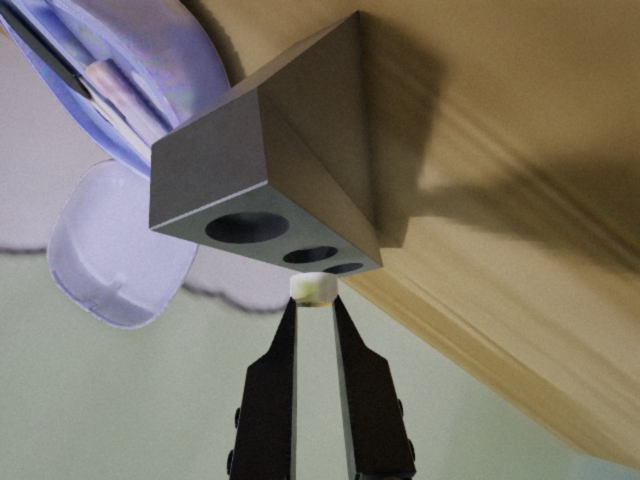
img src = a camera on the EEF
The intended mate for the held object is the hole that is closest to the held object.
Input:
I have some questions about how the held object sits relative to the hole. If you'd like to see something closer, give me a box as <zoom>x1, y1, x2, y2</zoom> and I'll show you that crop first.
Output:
<zoom>240, 220, 350, 330</zoom>
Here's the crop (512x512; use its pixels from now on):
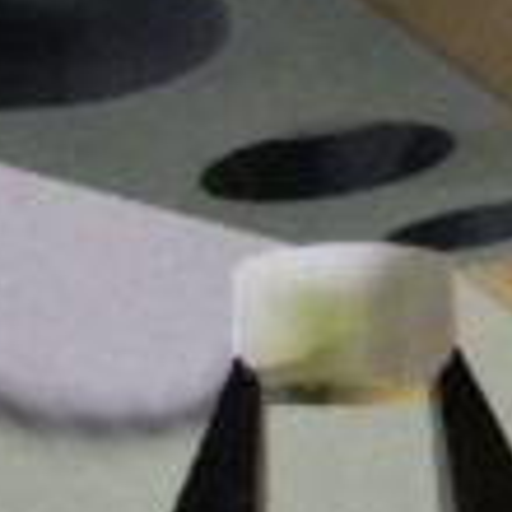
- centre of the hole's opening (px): (328, 165)
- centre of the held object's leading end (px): (344, 269)
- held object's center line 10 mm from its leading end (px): (348, 383)
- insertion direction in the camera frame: [-0.16, -0.94, 0.31]
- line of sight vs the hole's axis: 74°
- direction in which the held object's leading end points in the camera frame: [-0.04, -0.94, 0.35]
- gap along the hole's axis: 9.6 mm
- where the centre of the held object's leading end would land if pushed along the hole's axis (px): (327, 166)
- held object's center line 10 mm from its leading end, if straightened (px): (362, 382)

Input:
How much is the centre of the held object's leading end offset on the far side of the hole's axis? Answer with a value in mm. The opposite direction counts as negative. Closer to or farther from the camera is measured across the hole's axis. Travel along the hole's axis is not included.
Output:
0.4

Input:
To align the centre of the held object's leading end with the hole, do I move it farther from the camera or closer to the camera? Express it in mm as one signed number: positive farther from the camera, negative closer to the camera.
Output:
-0.4

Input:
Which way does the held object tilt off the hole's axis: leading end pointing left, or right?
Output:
right

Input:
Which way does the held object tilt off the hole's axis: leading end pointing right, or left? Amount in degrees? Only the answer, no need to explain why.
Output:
right, 7°

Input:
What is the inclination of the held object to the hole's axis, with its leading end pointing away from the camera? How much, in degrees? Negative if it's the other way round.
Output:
2
